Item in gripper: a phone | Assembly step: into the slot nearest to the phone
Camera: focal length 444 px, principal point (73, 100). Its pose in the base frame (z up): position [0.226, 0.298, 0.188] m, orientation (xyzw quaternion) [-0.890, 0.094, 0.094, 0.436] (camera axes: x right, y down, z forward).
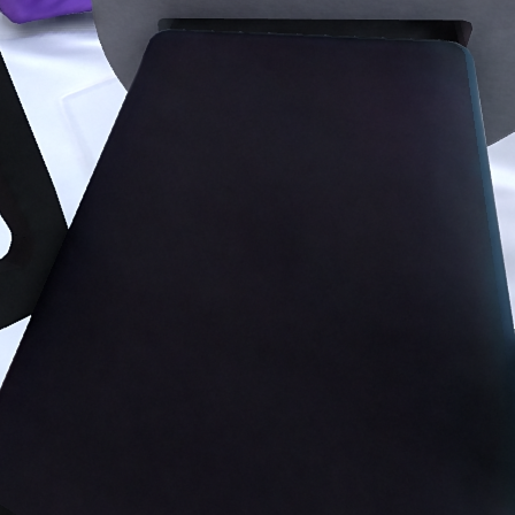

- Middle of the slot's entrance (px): (290, 34)
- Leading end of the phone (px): (289, 42)
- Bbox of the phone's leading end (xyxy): [159, 25, 462, 63]
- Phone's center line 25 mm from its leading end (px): (276, 116)
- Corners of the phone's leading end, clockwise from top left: (159, 25), (462, 37), (450, 63), (163, 46)
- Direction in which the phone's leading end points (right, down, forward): [0.38, -0.75, 0.54]
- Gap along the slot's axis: 0.39 cm
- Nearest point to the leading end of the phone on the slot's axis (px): (289, 42)
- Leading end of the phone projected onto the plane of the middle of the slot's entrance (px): (290, 34)
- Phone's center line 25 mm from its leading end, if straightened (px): (276, 105)
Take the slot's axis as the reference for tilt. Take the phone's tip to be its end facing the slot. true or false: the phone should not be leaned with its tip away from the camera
false
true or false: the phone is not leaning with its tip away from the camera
true
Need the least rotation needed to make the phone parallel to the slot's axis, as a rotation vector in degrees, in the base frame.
[-7, 4, 0]
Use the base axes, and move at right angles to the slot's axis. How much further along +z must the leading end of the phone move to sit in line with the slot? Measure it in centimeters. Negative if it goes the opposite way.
0.00
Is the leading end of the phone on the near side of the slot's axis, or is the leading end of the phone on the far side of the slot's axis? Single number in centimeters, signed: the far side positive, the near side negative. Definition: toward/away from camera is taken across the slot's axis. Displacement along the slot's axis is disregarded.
0.00
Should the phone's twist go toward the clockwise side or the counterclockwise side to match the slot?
counterclockwise
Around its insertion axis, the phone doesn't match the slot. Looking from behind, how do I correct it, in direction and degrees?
Counter-clockwise by 2°
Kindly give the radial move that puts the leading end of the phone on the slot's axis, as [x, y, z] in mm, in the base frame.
[0.0, 0.0, 0.0]
